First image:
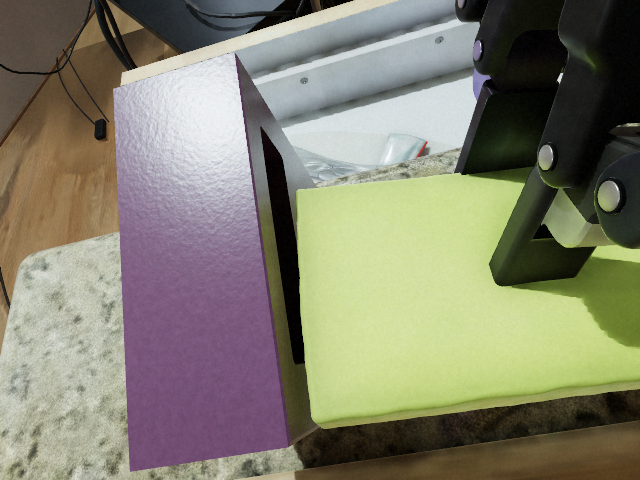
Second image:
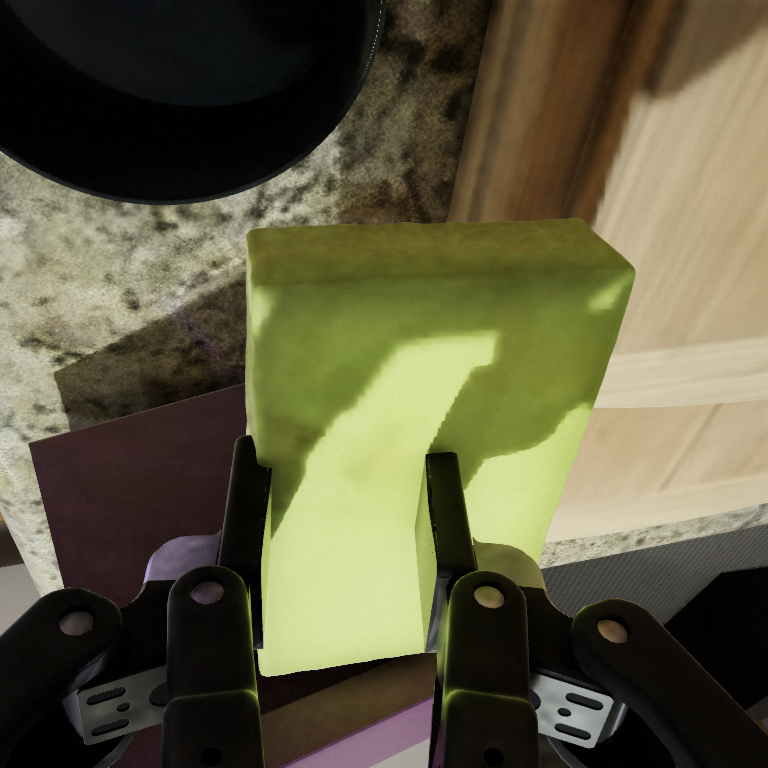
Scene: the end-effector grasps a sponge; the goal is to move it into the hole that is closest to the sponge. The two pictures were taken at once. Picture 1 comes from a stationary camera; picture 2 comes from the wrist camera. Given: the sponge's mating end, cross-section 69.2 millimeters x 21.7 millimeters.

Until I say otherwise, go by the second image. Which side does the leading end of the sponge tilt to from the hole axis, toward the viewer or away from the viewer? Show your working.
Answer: Leading end at (385, 625)
50 mm back along its center line: (404, 497)
If it were straight, that would be at (410, 529)
The difference has a component of 32.7 px away from the viewer
At about 3.8 px/mm, that's 32.7 / 3.8 = 8.6 mm
Its back end leans asin(8.6 / 50) = 10° that way, so its leading end points toward the viewer
Answer: Toward
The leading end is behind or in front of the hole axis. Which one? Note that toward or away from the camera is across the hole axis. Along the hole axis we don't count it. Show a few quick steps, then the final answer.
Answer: The second image: leading end at (385, 625), hole at (306, 642)
The first image: leading end at (302, 304), hole at (287, 244)
Let g be the gap along the axis, d the offset away from the second image's camera, and s the offset to the right in the second image
s ≈ 19.9 mm
In the second image it looks 5.4 mm out along the axis: 0.39 g + 0.91 d - 0.11 s = 5.4
In the first image it looks 0.3 mm out along the axis: 0.97 g + 0.14 d - 0.18 s = 0.3
Solving: g = 3.0 mm, d = 7.1 mm
Answer: Behind
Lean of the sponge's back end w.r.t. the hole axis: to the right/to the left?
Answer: Left
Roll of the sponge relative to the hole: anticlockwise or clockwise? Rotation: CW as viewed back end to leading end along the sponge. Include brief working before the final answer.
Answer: Across its leading end, its midline runs from (259, 647) to (502, 606)
Matched to the hole, that would run from (266, 672) to (490, 584)
So it's rolled about 13° clockwise
Answer: Clockwise
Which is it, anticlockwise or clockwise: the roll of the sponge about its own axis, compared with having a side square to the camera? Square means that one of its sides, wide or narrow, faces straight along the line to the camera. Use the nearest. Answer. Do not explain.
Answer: Anticlockwise
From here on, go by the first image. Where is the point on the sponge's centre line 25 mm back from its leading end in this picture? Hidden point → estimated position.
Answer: (387, 294)
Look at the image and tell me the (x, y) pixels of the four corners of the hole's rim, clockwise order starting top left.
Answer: (258, 121), (283, 157), (316, 363), (293, 364)
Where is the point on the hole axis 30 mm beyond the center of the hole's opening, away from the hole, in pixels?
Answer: (380, 223)
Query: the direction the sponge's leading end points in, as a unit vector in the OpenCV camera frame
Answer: [-0.99, 0.12, 0.02]
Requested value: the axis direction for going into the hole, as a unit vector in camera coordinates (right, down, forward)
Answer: [-0.96, 0.22, 0.16]
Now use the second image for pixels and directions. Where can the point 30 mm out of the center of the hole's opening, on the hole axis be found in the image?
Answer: (311, 590)
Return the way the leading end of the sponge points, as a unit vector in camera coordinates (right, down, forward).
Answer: [-0.09, 0.78, 0.62]
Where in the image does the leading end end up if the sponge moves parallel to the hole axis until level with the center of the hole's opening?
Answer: (384, 630)
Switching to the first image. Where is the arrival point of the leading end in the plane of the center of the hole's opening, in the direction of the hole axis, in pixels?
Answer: (292, 306)
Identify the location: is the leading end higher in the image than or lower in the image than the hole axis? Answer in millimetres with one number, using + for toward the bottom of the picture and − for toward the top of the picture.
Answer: +18.7
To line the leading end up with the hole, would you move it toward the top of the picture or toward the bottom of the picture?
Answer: Up
